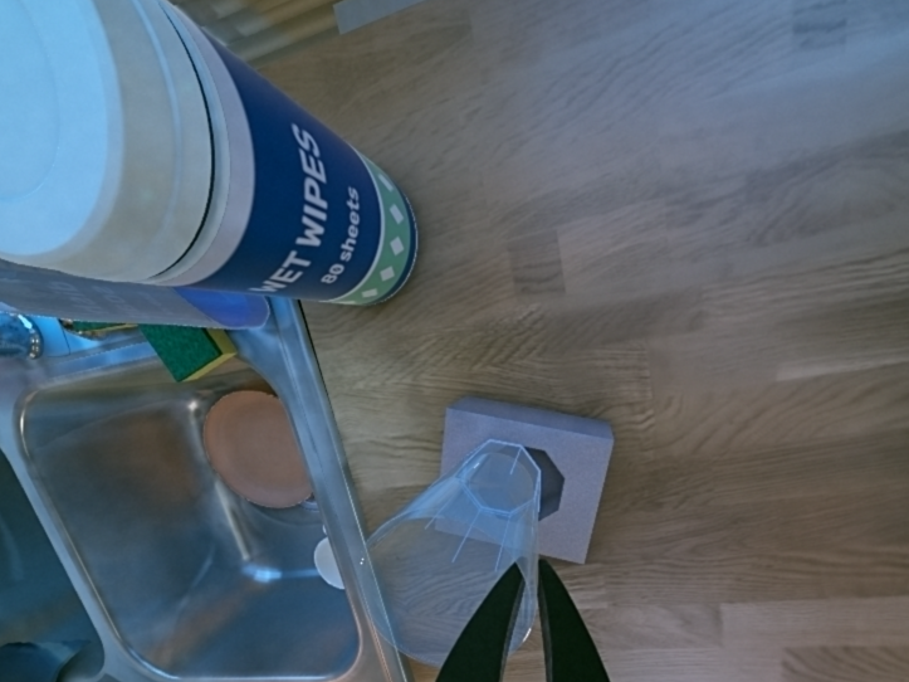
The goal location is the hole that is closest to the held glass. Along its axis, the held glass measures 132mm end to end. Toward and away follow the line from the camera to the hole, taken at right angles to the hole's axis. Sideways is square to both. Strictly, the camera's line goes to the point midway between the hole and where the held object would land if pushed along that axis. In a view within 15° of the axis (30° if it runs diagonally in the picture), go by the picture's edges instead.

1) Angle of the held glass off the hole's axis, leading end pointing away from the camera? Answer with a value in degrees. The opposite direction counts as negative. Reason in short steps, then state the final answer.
If it were straight, the held glass would be seen about 25° from end-on
It's seen about 26° from end-on
Its rear end leans 26 - 25 = 1° away from the camera, so its leading end points toward the camera
=> -1
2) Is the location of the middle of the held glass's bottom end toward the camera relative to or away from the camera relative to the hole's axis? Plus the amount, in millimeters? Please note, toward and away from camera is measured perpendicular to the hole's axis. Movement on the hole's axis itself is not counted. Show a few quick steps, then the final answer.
Leading end at x=501, y=477, hole at x=520, y=485
Gap along the axis ≈ 3.0 mm
Pushed straight in, it lands at x=501, y=475
Its miss has a component of 1.4 px toward the camera
Scale that way ≈ 1.19 px/mm
Offset = 1.4 / 1.19 = 1.2 mm
=> toward, 1.2 mm
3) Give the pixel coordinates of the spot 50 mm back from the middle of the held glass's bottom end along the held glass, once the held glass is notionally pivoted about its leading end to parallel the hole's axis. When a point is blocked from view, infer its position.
x=484, y=507
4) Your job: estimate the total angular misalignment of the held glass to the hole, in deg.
1°
